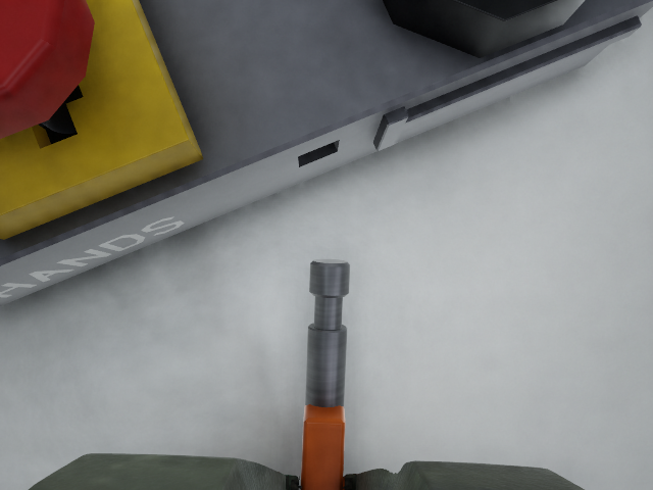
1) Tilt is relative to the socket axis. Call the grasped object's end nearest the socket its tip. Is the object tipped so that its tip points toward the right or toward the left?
Its tip points toward the right.

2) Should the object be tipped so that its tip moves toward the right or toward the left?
Its tip should move toward the left.

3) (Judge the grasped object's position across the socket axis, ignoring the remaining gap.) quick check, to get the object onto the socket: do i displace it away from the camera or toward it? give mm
away from the camera, 8.4 mm

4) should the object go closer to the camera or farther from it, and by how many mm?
farther from the camera, 8.4 mm

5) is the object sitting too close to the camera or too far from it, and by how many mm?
too close to the camera, 8.4 mm

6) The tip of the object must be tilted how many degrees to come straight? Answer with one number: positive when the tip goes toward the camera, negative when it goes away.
-10°

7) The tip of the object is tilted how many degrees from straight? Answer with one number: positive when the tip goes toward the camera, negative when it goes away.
+10°

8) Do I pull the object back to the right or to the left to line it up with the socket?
right

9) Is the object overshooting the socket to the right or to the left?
left
